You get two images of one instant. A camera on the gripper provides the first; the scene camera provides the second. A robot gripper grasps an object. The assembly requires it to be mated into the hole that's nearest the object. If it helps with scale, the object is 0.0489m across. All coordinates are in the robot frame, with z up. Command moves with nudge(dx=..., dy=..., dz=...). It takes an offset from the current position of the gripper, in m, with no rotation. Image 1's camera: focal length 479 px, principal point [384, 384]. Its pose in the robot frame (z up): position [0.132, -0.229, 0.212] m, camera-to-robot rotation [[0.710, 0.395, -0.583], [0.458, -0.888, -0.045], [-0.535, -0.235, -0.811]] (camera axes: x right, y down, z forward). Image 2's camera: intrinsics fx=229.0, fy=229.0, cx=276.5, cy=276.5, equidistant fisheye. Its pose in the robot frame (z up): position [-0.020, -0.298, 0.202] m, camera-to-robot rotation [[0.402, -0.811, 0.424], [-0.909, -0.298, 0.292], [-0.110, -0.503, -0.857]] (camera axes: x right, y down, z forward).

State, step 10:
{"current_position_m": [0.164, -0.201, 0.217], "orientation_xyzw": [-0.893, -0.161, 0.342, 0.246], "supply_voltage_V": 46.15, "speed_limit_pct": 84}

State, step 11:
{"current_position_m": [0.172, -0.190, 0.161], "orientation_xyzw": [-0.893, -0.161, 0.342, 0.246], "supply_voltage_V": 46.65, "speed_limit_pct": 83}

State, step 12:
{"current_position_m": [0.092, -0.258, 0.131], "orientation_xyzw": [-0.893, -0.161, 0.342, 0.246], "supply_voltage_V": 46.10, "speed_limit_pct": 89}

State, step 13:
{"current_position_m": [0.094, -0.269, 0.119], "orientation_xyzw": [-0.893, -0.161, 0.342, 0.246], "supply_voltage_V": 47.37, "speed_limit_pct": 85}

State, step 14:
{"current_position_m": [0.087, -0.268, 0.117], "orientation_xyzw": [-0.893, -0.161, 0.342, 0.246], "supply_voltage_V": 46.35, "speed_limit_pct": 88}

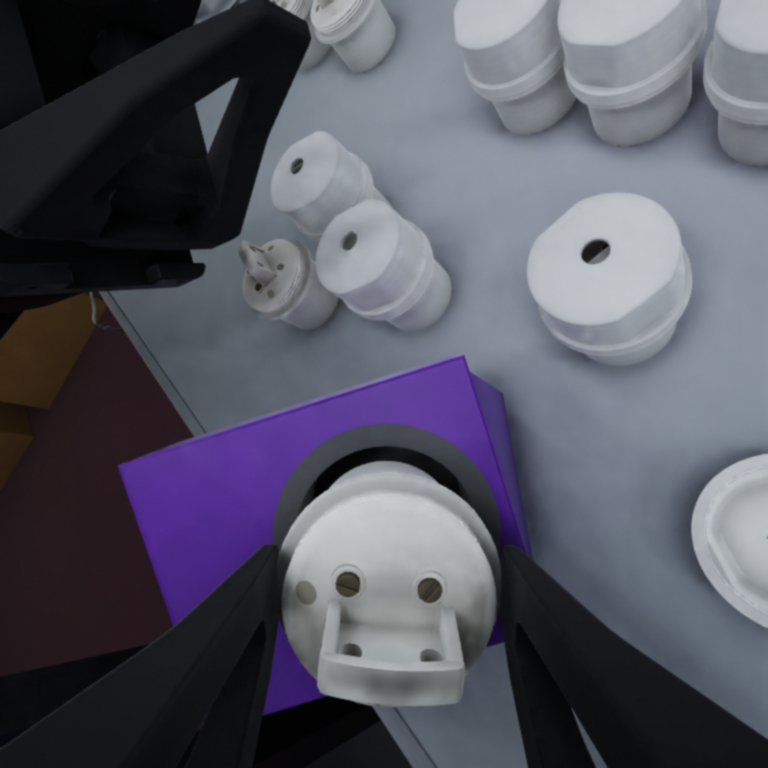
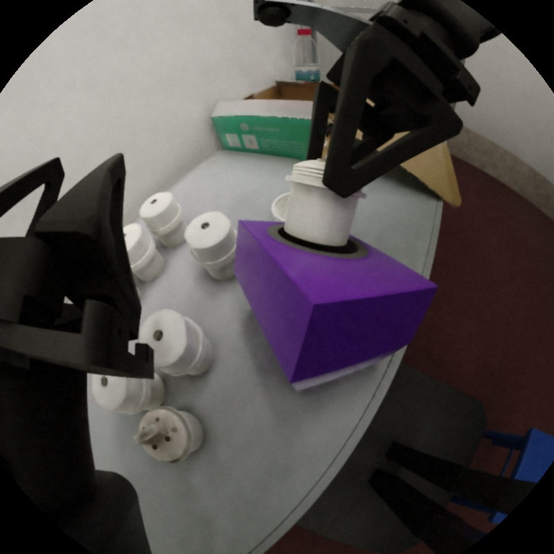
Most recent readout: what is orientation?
[-0.893, -0.161, 0.342, 0.246]
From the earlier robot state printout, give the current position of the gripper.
[0.087, -0.268, 0.117]
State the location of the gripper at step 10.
[0.164, -0.201, 0.217]
